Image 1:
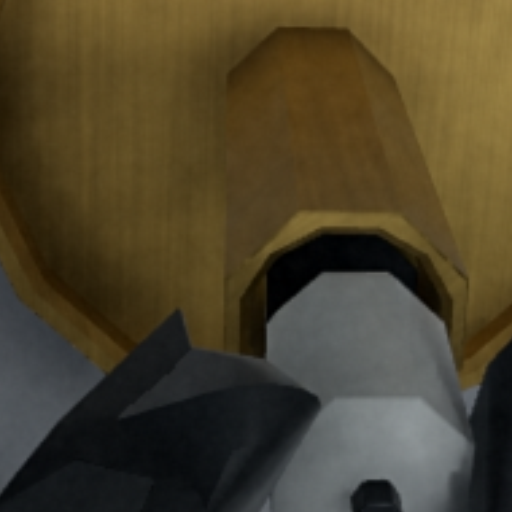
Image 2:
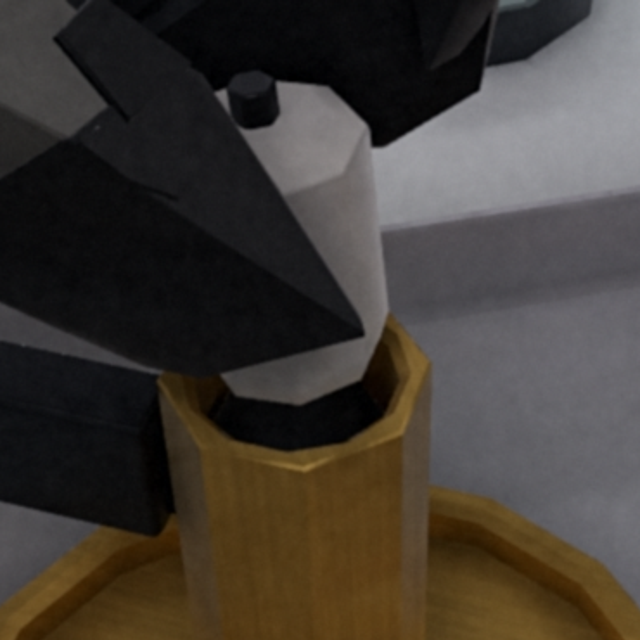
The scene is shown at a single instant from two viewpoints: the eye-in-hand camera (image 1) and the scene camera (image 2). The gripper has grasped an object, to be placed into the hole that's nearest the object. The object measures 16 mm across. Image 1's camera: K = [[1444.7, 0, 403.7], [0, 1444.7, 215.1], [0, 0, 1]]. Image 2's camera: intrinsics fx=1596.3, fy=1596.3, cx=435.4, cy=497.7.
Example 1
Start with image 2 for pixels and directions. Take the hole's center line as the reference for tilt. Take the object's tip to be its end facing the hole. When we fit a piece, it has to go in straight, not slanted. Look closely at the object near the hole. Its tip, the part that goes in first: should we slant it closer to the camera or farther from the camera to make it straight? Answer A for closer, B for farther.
B
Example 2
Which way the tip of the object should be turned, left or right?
It should be turned to the left.
